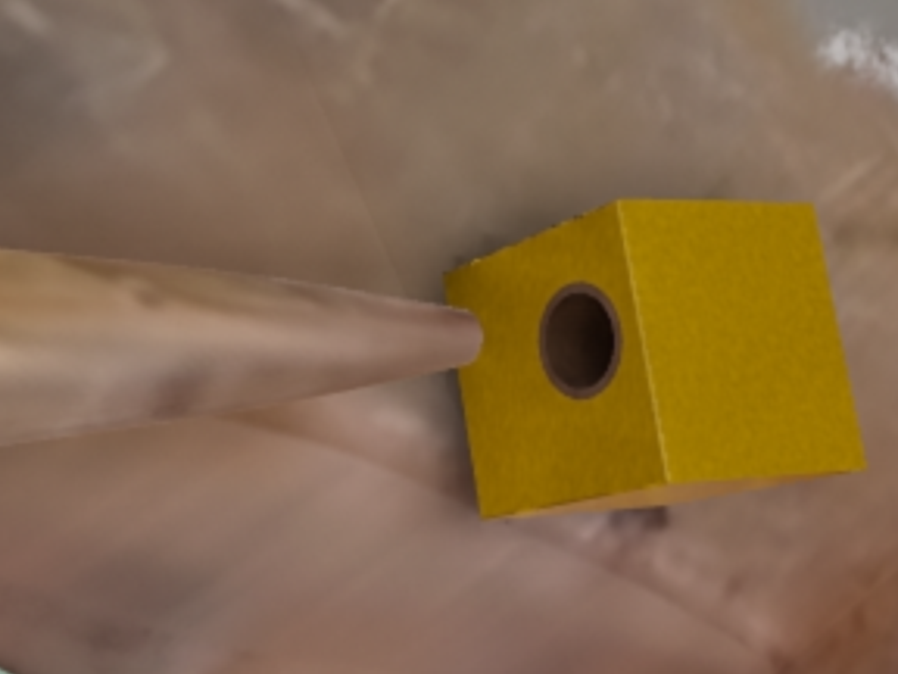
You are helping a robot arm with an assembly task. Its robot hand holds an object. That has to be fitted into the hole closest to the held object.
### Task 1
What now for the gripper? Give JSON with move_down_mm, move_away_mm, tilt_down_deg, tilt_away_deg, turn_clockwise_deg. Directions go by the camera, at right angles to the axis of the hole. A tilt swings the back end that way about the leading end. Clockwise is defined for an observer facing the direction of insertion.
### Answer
{"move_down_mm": 1.0, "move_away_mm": 7.2, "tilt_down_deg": 0, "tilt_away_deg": -1, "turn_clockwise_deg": 0}
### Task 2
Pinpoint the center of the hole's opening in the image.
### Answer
(578, 341)
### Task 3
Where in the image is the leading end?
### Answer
(474, 337)
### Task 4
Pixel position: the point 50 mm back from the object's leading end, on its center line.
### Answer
(187, 342)
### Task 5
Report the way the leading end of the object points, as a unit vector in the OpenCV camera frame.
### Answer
[0.93, -0.02, 0.38]
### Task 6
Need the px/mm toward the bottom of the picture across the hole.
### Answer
6.0
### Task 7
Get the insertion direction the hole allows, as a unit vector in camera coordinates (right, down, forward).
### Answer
[0.92, -0.03, 0.40]
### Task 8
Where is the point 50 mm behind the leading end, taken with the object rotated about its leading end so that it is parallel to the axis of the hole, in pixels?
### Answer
(191, 343)
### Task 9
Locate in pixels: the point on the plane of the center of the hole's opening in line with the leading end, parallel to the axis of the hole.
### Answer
(610, 334)
